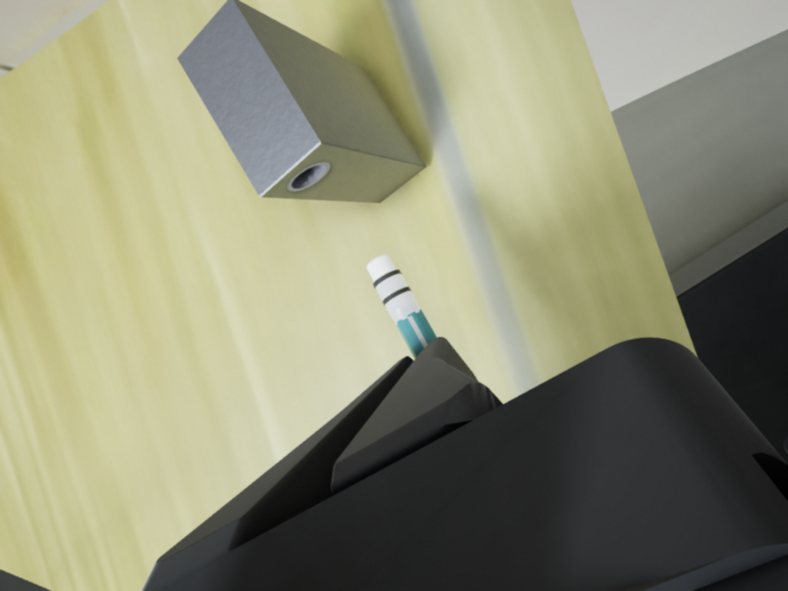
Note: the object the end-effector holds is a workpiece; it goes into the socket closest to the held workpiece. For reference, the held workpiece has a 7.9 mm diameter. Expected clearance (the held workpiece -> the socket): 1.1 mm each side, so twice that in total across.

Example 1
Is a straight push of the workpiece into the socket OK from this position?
Not yet. Tilt the workpiece's tail end 2° right and 4° away from the camera, pivoting on its leading end. Move the workpiece 3.7 mm left and 3.8 mm towards the camera. Then push it straight in.
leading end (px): (376, 260)
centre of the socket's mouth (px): (309, 177)
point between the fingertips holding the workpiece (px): (435, 367)
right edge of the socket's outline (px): (326, 166)
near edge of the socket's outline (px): (304, 170)
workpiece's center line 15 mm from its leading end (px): (404, 310)
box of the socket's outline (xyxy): [291, 164, 326, 188]
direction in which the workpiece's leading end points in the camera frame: [-0.48, -0.86, 0.18]
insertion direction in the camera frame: [-0.52, -0.85, 0.11]
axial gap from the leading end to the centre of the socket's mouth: 27.0 mm
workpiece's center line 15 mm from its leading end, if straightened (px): (406, 309)
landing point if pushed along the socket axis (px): (323, 174)
